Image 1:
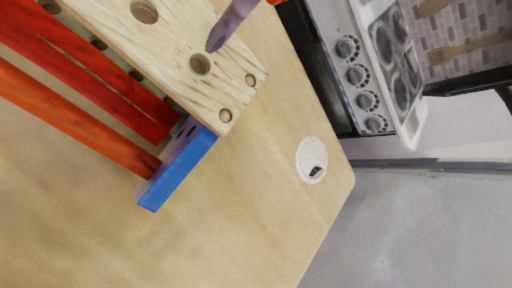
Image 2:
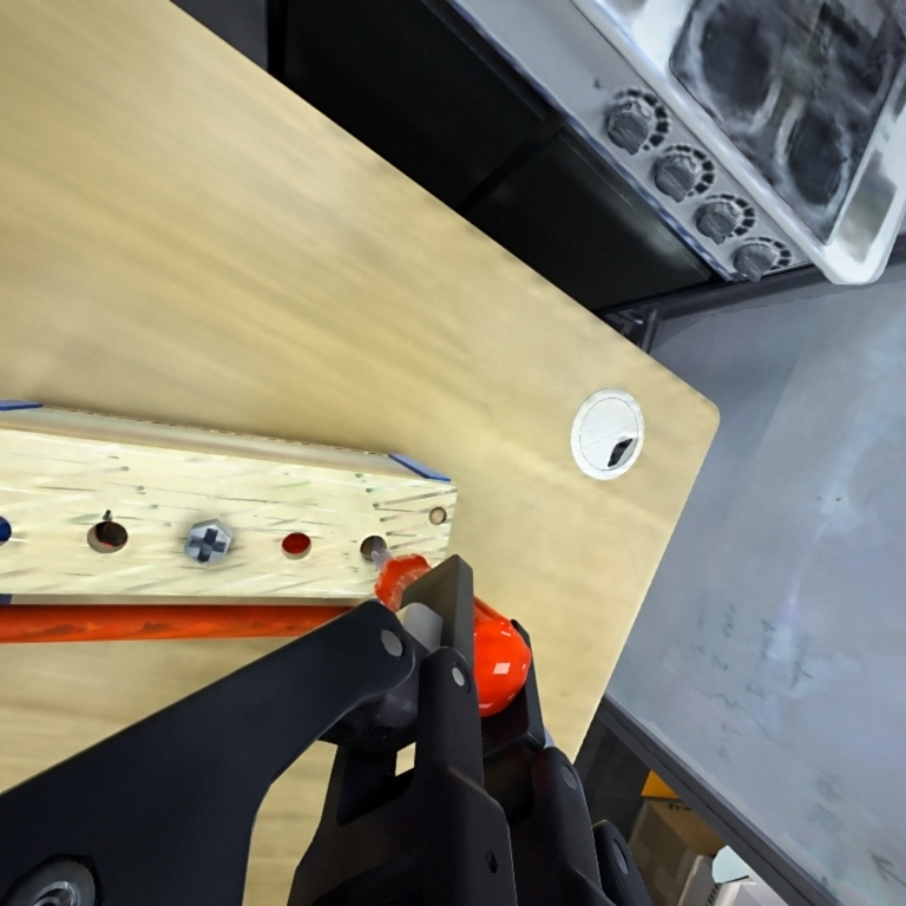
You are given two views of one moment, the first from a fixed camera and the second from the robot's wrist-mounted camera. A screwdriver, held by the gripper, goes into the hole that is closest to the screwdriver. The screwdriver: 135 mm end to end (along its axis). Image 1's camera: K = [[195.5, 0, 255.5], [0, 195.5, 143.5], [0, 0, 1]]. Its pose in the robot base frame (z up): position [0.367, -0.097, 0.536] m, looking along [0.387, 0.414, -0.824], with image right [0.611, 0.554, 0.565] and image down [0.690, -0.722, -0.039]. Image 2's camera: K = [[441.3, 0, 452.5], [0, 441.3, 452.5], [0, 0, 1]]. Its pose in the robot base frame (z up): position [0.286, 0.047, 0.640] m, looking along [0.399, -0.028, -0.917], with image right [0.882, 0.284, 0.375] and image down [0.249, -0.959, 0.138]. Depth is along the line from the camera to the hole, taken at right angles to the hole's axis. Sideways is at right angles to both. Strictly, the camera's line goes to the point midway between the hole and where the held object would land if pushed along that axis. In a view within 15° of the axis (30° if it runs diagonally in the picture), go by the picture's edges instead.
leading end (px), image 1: (208, 50)
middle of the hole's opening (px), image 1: (200, 63)
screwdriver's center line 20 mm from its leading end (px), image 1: (223, 30)
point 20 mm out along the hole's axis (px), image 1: (211, 50)
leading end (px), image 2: (376, 553)
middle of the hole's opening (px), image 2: (373, 548)
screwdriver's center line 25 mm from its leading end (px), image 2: (387, 565)
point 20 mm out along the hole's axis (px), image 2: (381, 561)
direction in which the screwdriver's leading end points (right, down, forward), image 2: [-0.37, -0.01, 0.93]
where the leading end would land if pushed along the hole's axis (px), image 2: (371, 544)
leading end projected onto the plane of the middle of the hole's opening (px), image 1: (200, 59)
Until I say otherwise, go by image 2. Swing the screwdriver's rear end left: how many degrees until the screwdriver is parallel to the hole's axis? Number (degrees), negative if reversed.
0
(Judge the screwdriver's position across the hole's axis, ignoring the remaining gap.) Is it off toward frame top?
Yes
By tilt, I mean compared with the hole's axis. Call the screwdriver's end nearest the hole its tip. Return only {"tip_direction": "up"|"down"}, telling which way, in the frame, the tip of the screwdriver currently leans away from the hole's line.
{"tip_direction": "down"}
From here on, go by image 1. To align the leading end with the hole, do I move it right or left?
right
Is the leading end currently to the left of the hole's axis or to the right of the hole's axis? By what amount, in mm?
1.7 mm left
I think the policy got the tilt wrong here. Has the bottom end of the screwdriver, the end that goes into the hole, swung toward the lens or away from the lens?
toward
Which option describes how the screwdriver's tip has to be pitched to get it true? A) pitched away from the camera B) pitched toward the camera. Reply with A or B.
A
